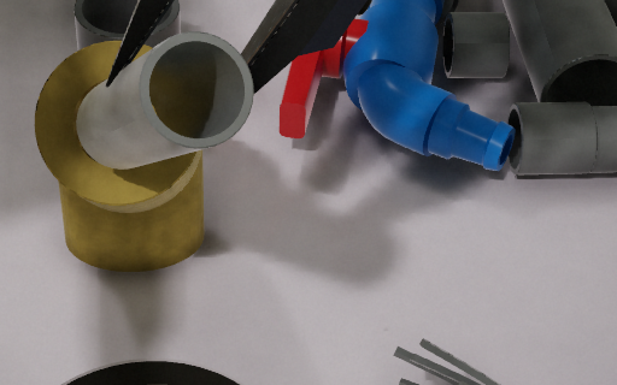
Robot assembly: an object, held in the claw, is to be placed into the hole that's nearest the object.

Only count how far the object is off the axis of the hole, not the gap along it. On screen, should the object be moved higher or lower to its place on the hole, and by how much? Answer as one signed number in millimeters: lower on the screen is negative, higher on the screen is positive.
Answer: +2 mm

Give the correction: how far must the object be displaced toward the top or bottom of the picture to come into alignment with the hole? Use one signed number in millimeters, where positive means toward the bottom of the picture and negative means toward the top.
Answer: -2 mm

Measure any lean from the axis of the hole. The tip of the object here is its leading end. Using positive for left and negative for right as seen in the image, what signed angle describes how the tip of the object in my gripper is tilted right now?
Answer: 14°

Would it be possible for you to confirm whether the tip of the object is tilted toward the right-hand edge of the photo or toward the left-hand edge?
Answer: It is tilted toward the left-hand edge.

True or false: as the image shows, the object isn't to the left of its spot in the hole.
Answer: True

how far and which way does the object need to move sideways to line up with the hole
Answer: 2 mm left

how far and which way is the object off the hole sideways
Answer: 2 mm right
